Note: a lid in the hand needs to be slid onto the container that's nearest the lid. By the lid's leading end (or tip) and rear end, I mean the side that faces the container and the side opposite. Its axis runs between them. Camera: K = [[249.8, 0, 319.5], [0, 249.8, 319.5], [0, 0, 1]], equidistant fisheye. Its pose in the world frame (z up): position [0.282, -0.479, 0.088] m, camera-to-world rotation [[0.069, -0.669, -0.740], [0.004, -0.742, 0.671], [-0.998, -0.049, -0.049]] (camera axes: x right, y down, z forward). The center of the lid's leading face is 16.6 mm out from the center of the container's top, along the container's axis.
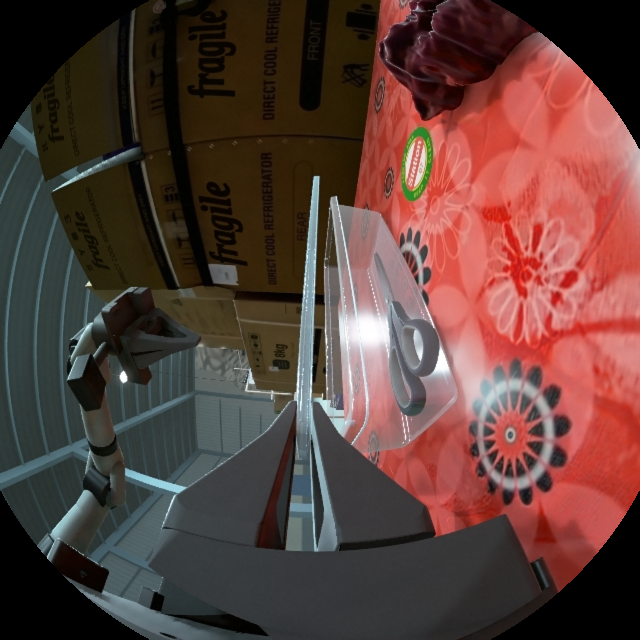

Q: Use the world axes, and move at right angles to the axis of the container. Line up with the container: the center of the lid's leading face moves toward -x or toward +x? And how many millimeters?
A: 7.3 mm -x
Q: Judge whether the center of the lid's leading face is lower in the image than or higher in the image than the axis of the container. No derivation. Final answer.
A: Higher
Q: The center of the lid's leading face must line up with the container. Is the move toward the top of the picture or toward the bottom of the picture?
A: Down
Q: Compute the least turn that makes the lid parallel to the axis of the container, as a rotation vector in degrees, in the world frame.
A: [0, 0, 0]
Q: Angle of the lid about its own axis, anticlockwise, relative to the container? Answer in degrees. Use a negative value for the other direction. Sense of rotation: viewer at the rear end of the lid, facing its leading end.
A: -7
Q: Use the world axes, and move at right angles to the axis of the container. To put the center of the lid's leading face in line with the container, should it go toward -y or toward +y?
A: -y
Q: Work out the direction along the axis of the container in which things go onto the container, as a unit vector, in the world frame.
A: [0.00, 0.00, -1.00]
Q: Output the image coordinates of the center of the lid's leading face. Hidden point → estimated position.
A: (313, 287)
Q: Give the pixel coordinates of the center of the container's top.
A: (330, 298)
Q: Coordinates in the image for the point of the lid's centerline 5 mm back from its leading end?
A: (308, 286)
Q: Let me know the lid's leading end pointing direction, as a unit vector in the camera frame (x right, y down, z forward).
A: [1.00, 0.05, 0.04]
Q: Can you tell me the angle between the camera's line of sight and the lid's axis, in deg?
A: 89
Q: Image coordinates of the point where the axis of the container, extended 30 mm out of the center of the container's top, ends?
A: (298, 296)
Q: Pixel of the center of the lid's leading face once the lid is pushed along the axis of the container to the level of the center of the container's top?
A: (331, 288)
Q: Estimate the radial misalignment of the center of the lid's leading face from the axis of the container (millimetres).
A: 9.9
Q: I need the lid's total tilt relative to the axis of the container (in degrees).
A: 0
